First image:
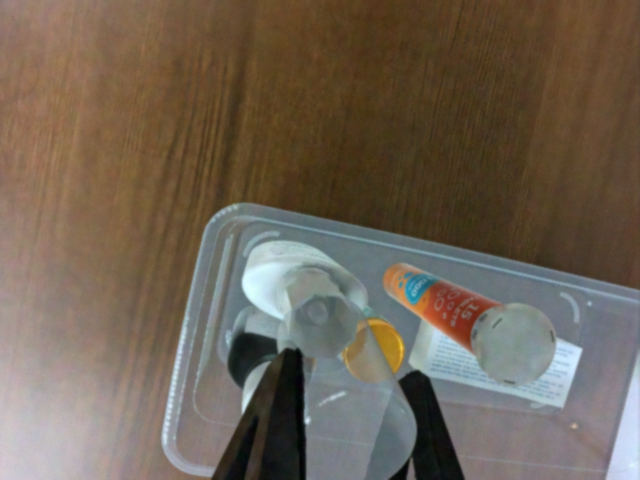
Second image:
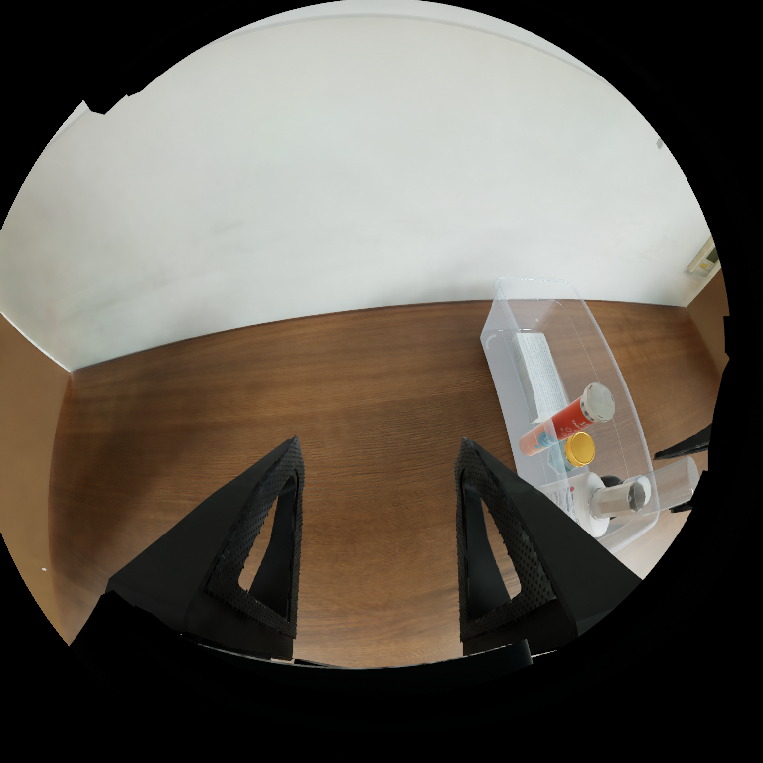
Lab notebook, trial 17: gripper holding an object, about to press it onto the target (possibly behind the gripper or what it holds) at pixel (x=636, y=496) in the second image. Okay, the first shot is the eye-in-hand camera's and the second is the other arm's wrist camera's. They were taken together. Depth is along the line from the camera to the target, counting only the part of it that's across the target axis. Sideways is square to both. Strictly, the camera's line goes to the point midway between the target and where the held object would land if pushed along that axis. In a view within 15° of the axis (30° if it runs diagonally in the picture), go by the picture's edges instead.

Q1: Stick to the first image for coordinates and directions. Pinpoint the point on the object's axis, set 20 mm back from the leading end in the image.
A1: (334, 372)

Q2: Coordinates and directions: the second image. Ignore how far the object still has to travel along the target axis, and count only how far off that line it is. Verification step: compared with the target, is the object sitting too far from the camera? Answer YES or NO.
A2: YES

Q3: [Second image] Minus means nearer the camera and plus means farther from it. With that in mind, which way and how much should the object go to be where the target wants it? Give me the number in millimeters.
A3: -2.4 mm

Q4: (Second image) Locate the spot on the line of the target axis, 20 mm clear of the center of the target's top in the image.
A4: (655, 492)

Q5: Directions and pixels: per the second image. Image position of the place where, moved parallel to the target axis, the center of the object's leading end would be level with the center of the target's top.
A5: (638, 496)

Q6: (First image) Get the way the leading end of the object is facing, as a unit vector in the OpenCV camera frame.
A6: [-0.15, -0.30, 0.94]

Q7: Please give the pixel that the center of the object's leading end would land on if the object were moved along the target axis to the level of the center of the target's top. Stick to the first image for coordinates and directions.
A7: (320, 330)

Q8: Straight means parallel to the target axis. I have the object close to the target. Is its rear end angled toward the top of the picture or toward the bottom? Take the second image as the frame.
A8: Top

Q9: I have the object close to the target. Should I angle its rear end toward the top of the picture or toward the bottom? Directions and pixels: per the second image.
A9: Bottom

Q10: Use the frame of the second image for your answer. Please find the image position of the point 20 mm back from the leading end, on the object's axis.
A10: (664, 488)

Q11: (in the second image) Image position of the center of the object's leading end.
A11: (643, 495)

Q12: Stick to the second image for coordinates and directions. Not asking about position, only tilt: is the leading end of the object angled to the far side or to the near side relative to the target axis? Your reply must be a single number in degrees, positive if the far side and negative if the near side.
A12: -11

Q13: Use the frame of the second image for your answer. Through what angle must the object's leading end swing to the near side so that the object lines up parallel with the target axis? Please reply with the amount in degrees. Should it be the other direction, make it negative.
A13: -11

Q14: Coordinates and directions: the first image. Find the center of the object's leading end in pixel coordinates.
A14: (323, 336)

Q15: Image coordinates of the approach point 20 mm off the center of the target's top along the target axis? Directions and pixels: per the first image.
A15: (334, 345)

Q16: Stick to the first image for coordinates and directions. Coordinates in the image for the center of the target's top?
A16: (324, 324)

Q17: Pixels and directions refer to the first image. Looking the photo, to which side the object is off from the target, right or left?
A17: Left

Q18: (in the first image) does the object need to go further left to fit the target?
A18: no
